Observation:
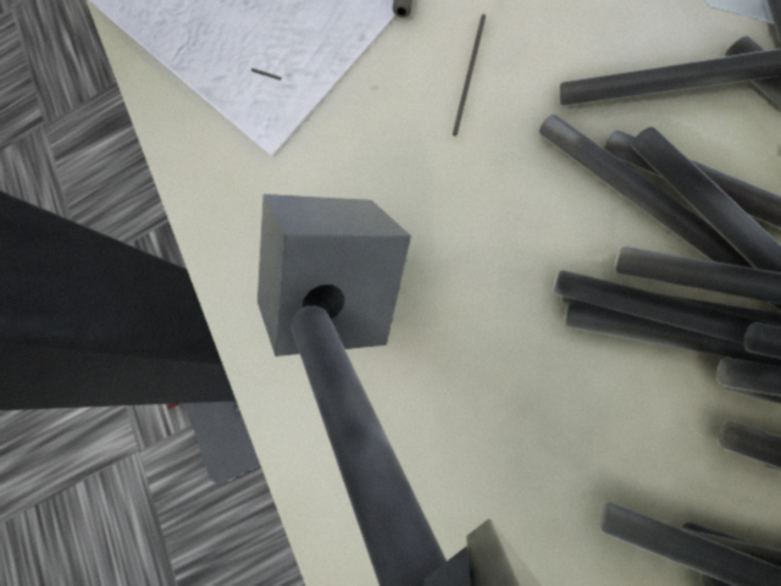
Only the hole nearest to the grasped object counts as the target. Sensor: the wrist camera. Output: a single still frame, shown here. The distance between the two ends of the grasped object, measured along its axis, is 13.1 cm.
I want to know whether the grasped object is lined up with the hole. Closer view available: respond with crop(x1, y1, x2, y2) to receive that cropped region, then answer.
crop(230, 240, 380, 390)
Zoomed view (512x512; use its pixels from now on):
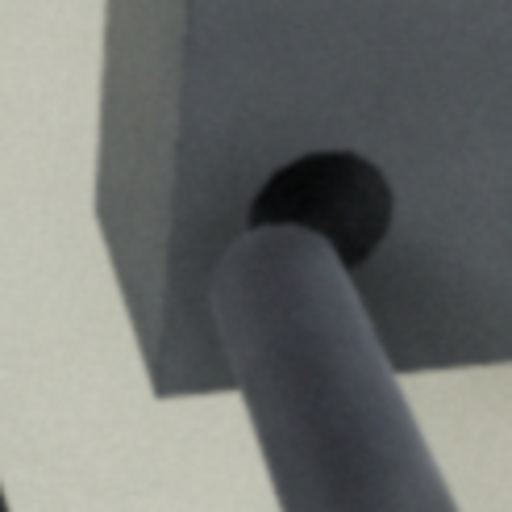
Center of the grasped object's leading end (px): (272, 272)
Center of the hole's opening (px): (321, 217)
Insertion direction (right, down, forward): [-0.40, -0.50, 0.77]
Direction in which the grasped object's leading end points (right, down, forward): [-0.37, -0.50, 0.78]
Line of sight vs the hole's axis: 36°
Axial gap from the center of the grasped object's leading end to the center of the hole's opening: 7.6 mm
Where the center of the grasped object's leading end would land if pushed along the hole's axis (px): (249, 224)
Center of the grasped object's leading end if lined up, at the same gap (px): (347, 263)

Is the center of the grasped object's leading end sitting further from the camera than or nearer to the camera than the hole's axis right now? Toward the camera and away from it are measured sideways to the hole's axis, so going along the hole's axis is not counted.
Nearer

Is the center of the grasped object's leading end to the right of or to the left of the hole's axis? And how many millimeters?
Left, 5.8 mm

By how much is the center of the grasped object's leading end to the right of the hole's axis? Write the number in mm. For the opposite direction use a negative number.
-5.8
